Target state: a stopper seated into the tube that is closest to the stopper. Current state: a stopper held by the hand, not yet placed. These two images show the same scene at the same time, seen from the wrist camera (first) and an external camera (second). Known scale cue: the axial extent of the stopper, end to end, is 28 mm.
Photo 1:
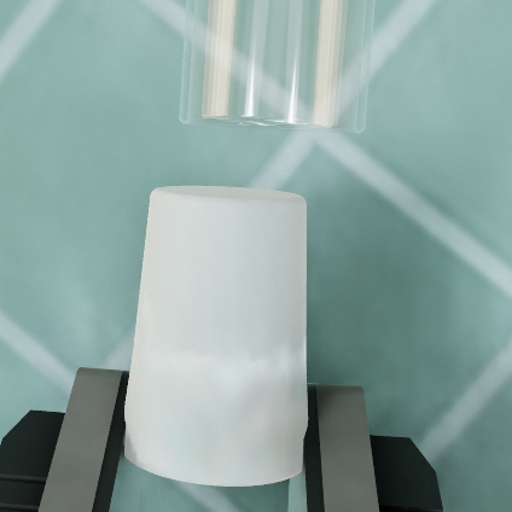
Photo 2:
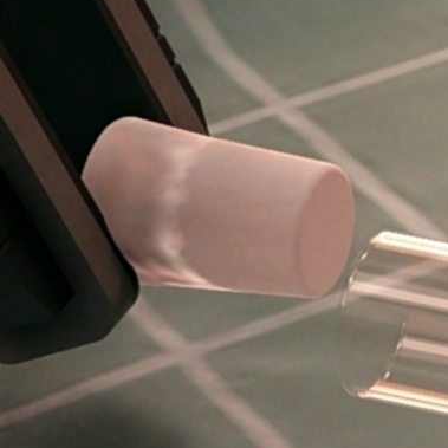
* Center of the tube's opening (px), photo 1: [270, 126]
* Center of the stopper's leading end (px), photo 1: [228, 191]
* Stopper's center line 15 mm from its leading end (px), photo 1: [220, 334]
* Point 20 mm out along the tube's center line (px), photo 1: [257, 309]
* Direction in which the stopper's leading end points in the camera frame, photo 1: [0.04, -0.99, -0.13]
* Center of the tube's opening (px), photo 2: [371, 312]
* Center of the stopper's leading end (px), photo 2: [327, 232]
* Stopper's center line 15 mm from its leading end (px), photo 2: [212, 214]
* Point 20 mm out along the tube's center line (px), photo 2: [217, 282]
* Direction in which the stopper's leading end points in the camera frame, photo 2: [0.93, 0.14, -0.33]
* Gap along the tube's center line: 7.0 mm
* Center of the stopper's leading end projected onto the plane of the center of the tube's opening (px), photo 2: [381, 242]
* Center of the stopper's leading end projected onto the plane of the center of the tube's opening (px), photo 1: [232, 123]

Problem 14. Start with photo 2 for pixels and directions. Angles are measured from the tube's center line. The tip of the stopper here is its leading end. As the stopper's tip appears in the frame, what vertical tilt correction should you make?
Tip tilted down

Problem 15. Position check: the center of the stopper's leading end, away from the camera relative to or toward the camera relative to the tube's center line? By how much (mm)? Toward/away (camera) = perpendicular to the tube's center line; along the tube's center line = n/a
1.0 mm toward

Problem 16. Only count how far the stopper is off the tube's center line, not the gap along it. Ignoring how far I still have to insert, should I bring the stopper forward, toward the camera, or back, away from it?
I should bring it back.

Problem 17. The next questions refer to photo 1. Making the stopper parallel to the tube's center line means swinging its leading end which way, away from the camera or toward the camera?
Away

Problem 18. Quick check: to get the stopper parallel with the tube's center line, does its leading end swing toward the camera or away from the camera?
Away
